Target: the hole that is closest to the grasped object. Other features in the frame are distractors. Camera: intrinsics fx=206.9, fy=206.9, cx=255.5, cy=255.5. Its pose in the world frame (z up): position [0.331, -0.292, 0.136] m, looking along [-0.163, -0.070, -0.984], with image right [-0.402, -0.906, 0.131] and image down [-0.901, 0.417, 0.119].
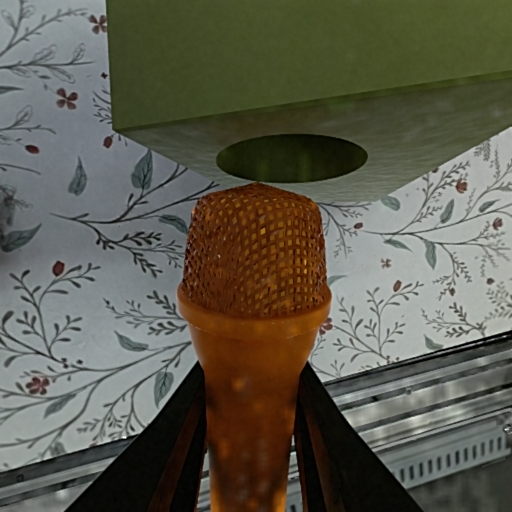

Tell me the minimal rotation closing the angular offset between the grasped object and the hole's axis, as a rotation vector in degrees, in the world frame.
[3, 6, -1]
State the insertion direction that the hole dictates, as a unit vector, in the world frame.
[0.90, -0.43, 0.00]
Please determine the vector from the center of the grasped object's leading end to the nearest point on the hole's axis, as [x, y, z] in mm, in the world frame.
[-5.1, -10.7, -9.6]
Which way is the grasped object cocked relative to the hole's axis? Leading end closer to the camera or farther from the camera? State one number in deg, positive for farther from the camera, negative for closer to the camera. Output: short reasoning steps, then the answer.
If it were straight, the grasped object would be seen about 77° from end-on
It's seen about 83° from end-on
Its back end leans 83 - 77 = 6° farther from the camera, so its leading end points closer to the camera
Answer: -6
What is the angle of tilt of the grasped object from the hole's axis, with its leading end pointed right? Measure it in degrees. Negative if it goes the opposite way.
1
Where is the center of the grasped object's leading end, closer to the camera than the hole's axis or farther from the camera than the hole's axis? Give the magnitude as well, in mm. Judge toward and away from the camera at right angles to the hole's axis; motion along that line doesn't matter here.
closer, 11.8 mm
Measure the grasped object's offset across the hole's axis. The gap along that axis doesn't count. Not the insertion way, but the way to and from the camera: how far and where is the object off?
11.8 mm too close to the camera
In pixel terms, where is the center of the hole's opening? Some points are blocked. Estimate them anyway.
(287, 167)
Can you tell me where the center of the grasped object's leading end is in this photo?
(257, 181)
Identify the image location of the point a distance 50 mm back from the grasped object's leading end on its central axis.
(253, 328)
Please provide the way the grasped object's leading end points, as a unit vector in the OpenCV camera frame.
[0.03, -0.97, -0.22]
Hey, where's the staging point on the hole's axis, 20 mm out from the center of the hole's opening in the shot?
(285, 224)
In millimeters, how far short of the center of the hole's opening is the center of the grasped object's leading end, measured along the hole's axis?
7.9 mm
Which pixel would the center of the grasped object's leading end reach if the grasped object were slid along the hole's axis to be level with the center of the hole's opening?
(258, 154)
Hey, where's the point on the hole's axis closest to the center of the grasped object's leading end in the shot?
(286, 189)
